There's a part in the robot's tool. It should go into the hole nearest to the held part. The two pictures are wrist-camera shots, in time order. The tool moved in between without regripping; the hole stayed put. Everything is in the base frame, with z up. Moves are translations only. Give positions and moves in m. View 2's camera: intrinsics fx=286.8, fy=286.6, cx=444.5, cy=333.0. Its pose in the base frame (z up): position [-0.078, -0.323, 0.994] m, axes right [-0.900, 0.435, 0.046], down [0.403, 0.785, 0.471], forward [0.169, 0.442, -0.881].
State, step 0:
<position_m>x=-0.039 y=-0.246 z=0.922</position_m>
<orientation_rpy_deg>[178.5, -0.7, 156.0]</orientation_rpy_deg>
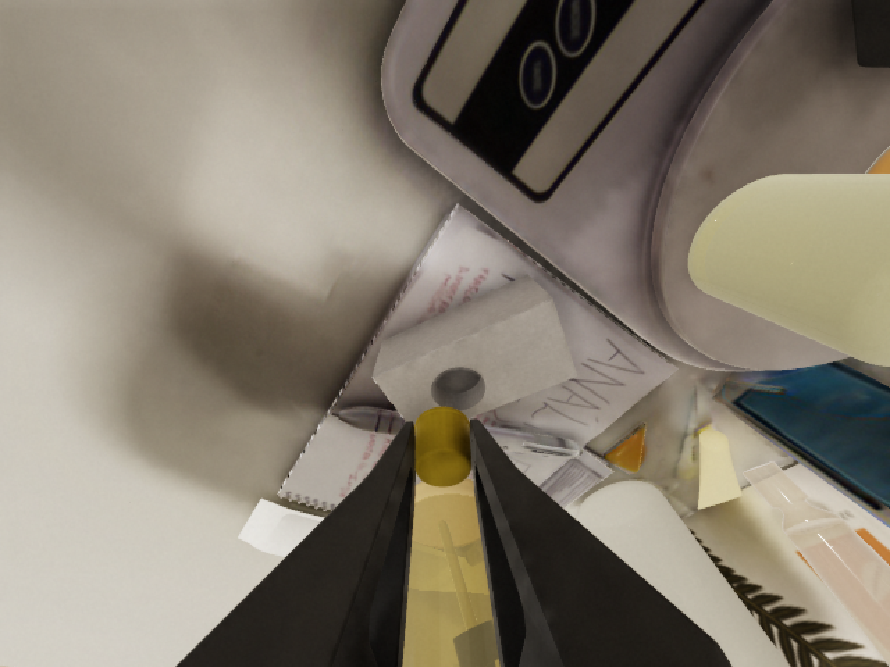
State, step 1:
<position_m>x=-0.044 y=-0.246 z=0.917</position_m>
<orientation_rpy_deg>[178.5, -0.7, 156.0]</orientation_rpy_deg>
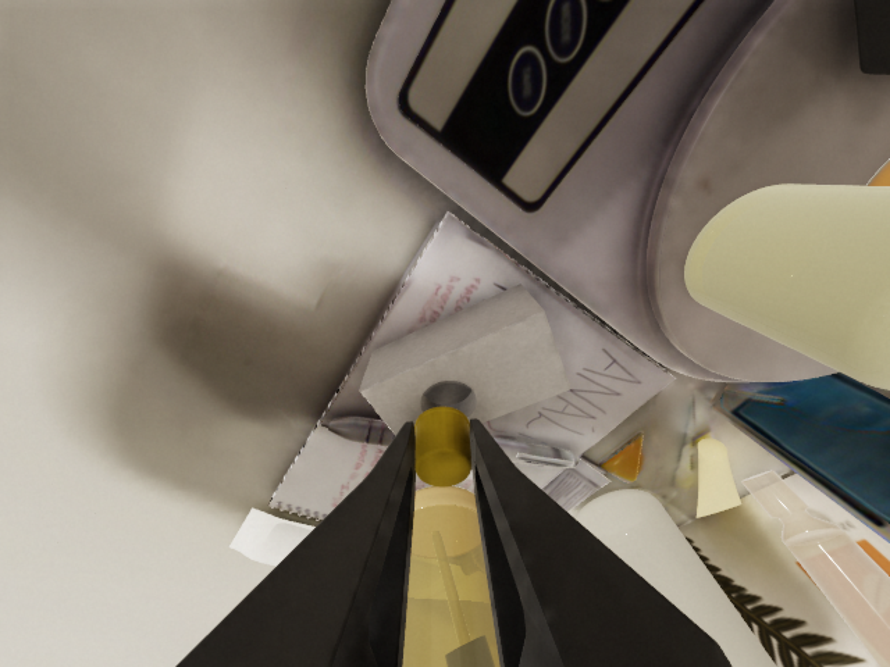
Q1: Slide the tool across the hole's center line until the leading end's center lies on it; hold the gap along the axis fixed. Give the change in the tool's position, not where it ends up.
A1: x=-0.005 y=-0.003 z=0.000
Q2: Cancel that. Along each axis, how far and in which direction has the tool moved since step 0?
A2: x=-0.005 y=0.000 z=-0.005
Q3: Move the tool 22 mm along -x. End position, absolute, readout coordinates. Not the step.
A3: x=-0.066 y=-0.246 z=0.917
